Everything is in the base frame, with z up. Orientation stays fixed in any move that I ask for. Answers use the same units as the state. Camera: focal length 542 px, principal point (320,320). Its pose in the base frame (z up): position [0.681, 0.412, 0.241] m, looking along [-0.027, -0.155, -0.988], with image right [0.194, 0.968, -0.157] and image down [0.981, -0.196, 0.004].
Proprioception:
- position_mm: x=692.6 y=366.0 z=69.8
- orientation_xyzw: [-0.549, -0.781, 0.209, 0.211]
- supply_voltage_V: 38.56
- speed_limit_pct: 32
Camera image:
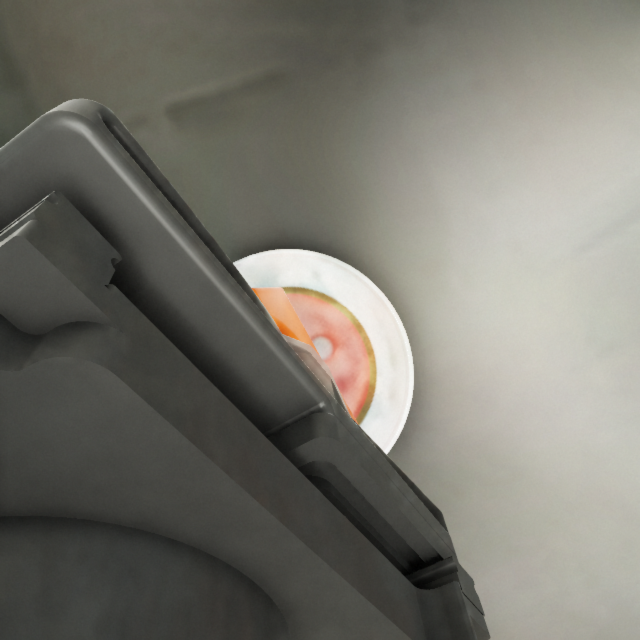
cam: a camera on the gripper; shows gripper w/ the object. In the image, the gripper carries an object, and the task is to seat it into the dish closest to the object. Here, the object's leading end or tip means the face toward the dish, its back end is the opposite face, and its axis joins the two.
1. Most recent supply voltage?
38.56 V

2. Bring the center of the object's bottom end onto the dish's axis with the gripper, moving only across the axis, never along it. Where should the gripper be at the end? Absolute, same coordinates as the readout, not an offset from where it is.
x=689.5 y=364.8 z=69.8
